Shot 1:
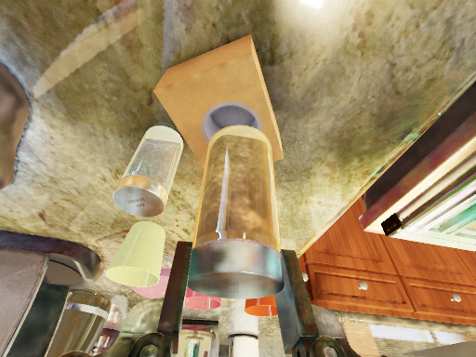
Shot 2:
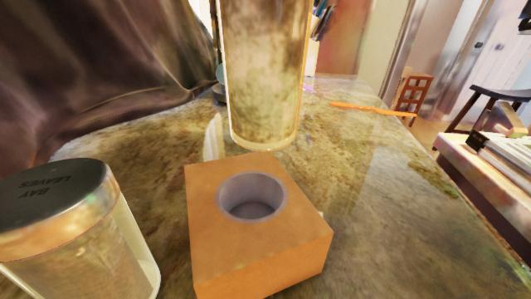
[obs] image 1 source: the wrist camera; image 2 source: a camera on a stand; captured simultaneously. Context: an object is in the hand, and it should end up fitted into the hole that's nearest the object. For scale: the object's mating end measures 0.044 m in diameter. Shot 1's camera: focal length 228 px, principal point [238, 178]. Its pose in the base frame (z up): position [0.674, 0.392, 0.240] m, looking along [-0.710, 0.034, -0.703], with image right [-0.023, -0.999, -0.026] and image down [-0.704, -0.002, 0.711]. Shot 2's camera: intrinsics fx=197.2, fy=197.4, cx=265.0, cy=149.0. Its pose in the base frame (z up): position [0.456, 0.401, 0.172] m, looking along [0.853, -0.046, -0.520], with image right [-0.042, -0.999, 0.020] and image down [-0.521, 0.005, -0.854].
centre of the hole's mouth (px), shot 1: [231, 129]
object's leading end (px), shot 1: [239, 148]
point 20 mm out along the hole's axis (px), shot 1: [230, 143]
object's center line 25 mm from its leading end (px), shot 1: [238, 175]
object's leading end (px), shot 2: [263, 133]
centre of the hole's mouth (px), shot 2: [251, 193]
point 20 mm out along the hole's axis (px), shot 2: [251, 171]
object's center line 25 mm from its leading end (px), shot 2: [263, 98]
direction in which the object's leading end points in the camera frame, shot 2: [-0.02, 0.81, 0.59]
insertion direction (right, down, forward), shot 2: [-0.02, 0.85, 0.52]
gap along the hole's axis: 42.0 mm
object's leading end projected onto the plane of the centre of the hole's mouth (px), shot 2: [262, 181]
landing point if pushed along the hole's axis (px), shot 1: [240, 117]

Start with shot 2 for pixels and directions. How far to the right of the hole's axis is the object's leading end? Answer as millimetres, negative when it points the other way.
8.3

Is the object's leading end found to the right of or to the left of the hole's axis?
right

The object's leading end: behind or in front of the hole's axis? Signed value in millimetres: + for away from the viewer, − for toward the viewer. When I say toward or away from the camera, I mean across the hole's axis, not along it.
12.2

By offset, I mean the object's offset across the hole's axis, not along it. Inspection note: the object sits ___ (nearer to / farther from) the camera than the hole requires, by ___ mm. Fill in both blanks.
Farther from, 12.2 mm

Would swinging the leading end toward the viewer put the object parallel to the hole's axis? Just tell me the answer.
yes
